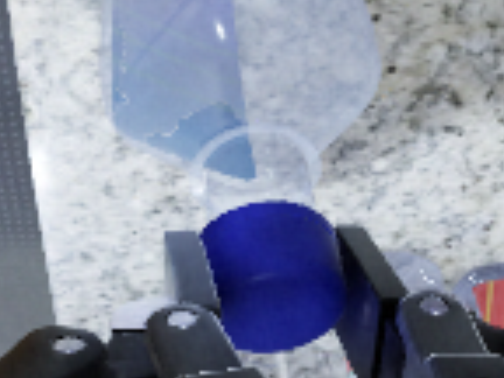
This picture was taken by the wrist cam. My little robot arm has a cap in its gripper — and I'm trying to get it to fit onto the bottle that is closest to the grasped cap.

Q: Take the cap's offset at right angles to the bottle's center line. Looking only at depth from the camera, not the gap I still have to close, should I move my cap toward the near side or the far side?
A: Toward the far side.
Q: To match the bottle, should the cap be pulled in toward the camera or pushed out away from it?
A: Pushed out
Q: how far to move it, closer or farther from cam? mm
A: farther, 2.0 mm
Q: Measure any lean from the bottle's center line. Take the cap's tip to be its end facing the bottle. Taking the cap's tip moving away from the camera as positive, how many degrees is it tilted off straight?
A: 4°
